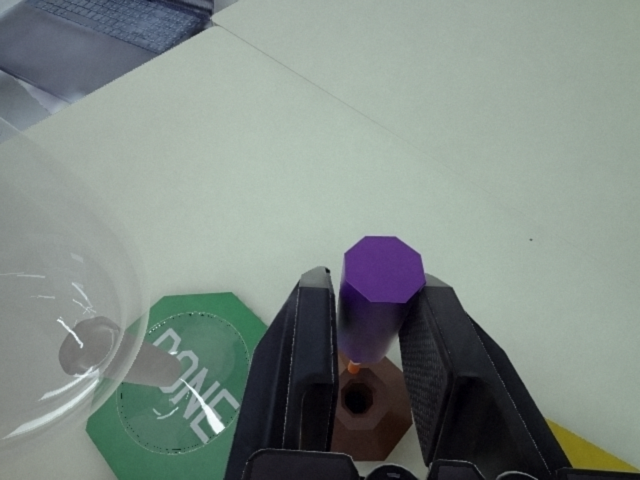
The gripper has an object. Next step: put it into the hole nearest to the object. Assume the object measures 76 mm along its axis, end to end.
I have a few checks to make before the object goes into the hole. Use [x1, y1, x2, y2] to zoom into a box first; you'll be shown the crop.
[260, 310, 410, 460]
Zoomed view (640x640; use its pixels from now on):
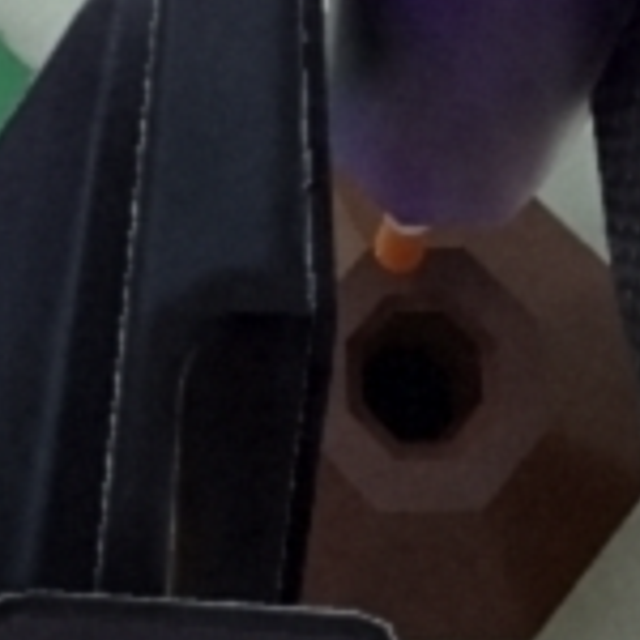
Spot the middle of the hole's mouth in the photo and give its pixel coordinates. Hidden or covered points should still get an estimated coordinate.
[422, 374]
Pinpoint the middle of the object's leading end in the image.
[397, 253]
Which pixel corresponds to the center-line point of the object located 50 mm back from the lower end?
[467, 24]
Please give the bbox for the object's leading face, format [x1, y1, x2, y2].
[374, 230, 420, 277]
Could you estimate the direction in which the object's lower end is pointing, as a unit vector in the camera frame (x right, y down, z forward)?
[-0.02, 0.60, 0.80]
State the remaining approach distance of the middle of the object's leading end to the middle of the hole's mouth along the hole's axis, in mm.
Unclear when looking along the axis: probably 0 to 12 mm. A side view would settle it.
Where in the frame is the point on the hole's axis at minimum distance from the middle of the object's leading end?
[424, 372]
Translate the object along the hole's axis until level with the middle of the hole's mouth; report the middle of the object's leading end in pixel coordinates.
[396, 256]
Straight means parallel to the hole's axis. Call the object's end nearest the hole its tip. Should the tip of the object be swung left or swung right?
It should be swung right.
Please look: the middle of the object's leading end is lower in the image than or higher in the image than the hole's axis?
higher
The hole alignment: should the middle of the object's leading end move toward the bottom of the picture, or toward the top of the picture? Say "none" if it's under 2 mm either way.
down
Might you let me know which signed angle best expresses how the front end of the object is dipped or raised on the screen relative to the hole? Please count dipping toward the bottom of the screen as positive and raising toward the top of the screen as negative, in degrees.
+9°
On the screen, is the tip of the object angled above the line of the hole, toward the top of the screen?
No
